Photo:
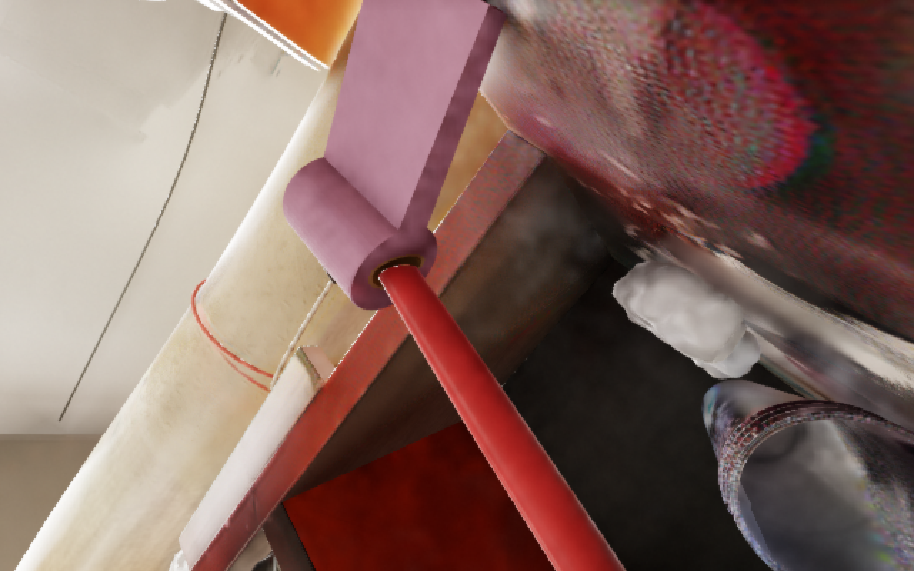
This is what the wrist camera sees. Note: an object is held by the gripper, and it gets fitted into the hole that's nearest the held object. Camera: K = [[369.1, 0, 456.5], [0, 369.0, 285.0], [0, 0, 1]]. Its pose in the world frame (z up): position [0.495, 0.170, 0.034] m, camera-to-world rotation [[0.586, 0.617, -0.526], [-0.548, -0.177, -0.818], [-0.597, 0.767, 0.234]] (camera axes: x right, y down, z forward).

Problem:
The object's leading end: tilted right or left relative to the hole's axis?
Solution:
Right

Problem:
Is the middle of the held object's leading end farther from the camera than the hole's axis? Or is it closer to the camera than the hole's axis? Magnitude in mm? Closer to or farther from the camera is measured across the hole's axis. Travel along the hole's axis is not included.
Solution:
Closer, 3.7 mm

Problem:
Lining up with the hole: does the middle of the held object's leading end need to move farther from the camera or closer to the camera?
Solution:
Farther

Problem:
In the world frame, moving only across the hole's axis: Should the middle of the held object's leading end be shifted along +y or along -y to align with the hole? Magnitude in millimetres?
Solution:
-y, 3.4 mm

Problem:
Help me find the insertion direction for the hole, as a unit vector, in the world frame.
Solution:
[-0.99, 0.12, 0.00]

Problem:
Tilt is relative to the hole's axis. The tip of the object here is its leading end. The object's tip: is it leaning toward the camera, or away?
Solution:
toward

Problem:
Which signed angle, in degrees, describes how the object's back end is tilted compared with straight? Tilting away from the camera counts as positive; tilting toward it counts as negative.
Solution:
+3°

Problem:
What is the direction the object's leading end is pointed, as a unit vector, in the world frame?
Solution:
[-0.98, 0.12, -0.16]
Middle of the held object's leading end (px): (396, 271)
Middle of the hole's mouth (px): (397, 271)
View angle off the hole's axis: 57°
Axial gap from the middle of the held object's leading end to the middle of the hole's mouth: 1.9 mm
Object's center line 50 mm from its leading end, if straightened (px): (510, 392)
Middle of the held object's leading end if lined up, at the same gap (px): (400, 275)
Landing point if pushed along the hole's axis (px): (392, 267)
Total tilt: 9°
